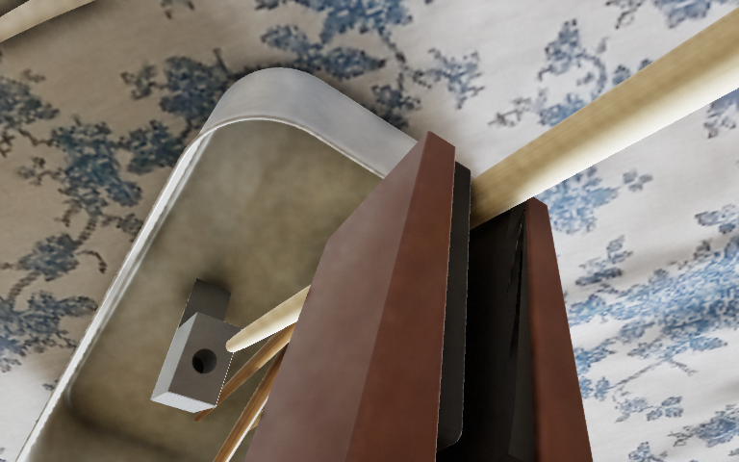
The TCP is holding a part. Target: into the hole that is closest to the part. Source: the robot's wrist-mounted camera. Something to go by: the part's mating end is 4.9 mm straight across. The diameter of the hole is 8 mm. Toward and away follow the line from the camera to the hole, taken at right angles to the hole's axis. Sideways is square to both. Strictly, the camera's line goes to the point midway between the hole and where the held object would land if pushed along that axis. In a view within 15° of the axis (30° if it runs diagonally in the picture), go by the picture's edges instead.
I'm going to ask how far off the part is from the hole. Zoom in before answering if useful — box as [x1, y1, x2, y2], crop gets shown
[160, 310, 270, 420]
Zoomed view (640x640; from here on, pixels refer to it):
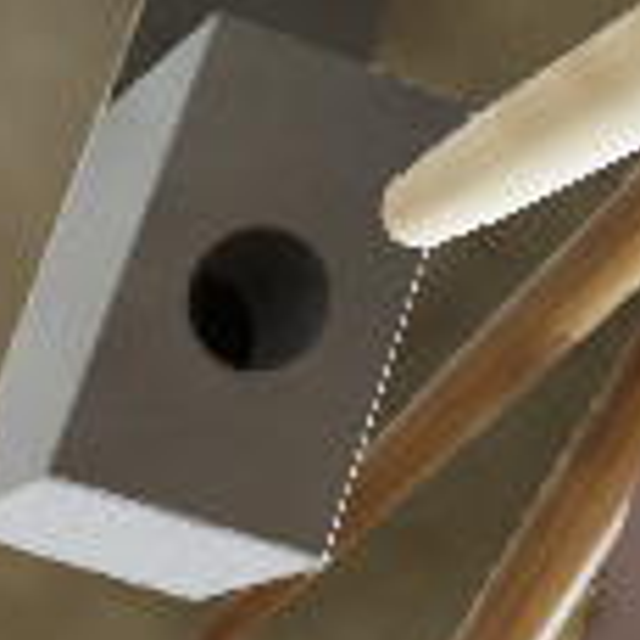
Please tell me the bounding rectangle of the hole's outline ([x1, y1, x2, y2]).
[188, 227, 330, 371]
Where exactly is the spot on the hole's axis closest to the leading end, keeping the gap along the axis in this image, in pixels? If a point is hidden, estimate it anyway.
(360, 243)
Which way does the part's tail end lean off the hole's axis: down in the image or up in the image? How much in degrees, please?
up, 1 degree
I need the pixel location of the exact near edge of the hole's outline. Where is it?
(195, 334)
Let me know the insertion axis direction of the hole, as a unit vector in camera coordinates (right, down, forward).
[-0.49, 0.32, 0.81]
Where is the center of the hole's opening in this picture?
(260, 298)
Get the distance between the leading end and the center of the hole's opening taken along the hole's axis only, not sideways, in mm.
20.7 mm
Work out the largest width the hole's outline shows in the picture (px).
147 px
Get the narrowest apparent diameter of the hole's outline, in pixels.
141 px
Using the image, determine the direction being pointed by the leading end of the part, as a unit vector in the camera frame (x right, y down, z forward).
[-0.47, 0.33, 0.82]
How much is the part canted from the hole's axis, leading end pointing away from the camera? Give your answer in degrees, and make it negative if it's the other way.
+1
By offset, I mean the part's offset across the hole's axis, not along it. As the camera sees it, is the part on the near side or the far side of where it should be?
the far side
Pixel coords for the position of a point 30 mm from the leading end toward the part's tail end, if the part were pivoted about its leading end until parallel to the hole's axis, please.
(608, 104)
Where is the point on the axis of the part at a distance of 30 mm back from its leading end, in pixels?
(596, 103)
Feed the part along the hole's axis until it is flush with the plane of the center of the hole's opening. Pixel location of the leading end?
(309, 270)
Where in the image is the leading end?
(414, 212)
